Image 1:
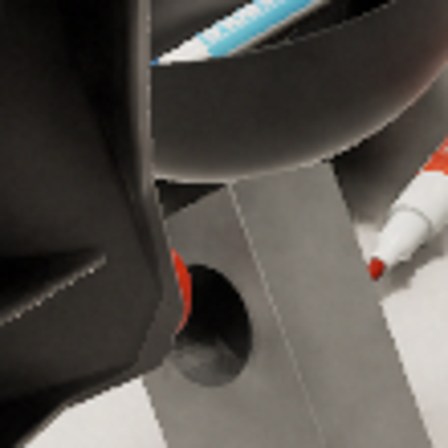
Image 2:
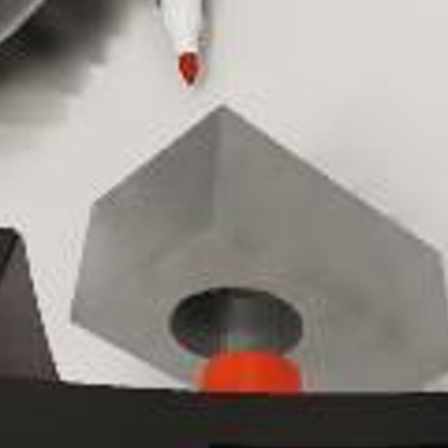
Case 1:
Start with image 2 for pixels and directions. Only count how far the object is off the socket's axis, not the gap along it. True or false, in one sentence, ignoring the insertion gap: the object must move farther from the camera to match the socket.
True, it must move farther from the camera.
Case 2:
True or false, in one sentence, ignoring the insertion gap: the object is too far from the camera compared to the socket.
False, it is not too far from the camera.
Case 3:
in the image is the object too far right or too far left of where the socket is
too far right
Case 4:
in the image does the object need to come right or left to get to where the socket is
left
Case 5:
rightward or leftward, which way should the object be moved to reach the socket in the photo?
leftward
